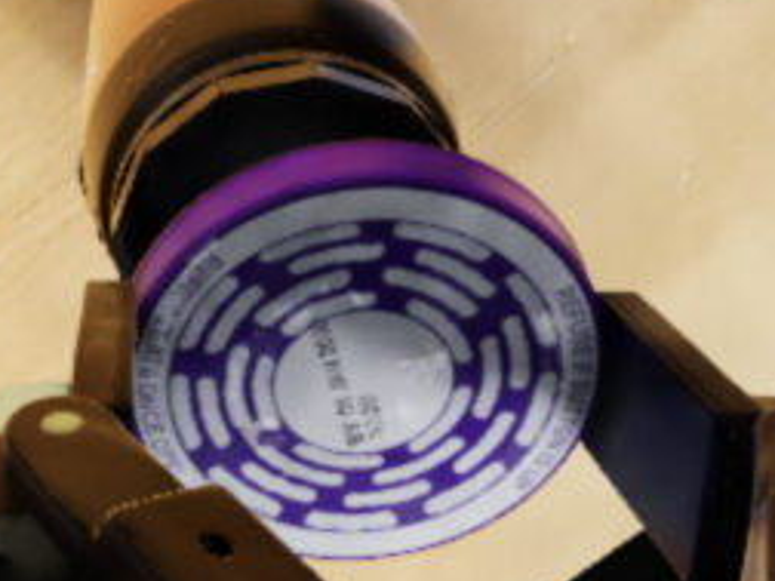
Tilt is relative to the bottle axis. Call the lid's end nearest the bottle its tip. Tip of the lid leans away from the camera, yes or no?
No
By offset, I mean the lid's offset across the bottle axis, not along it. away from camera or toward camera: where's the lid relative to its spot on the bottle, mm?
away from camera, 2.6 mm
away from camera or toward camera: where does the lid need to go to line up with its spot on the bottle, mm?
toward camera, 2.6 mm
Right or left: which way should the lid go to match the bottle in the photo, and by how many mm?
Left, 3.7 mm
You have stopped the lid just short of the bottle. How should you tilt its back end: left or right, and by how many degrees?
Right, 3.0°
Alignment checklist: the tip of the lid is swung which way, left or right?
right
